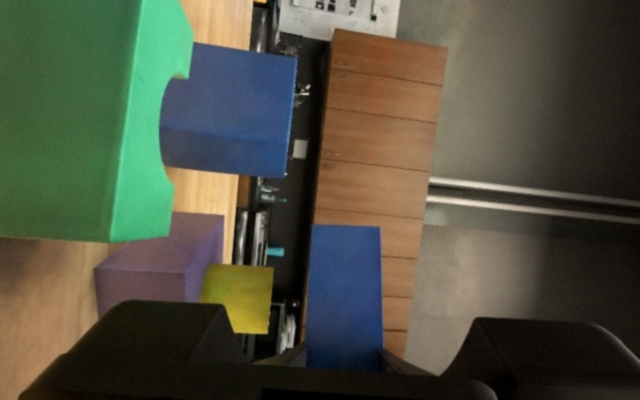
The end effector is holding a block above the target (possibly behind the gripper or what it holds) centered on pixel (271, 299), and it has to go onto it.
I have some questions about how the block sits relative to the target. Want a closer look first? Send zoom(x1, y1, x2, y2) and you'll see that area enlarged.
zoom(200, 150, 440, 390)
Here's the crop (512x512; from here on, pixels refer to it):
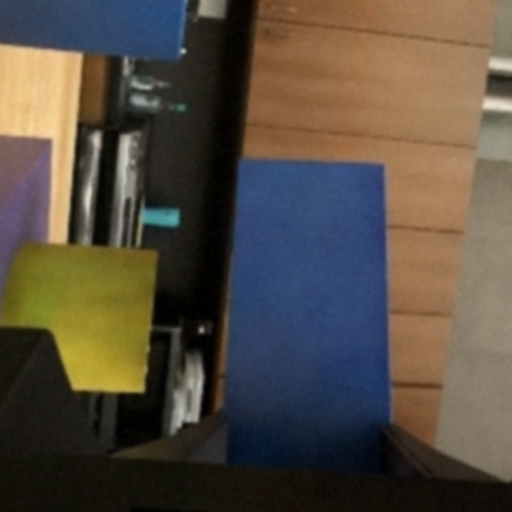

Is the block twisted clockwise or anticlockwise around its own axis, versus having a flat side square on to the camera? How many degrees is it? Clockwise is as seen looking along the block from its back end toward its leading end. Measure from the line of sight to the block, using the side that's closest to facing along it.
clockwise, 2°

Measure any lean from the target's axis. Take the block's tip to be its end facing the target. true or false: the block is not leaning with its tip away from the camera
false

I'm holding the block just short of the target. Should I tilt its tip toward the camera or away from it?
Toward the camera.

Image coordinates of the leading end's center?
(242, 322)

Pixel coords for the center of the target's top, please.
(151, 319)

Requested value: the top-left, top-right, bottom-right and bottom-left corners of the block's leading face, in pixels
(237, 155), (257, 216), (245, 453), (215, 510)

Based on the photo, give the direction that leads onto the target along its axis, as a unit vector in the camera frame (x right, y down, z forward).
[-0.99, -0.09, -0.12]

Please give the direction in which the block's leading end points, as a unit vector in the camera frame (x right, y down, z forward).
[-1.00, -0.02, 0.08]

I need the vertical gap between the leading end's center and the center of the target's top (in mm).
25.3 mm

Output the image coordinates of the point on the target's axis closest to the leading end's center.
(240, 323)

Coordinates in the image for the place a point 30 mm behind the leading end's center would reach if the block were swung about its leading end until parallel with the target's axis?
(345, 328)

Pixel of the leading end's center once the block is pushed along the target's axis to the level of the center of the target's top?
(151, 318)
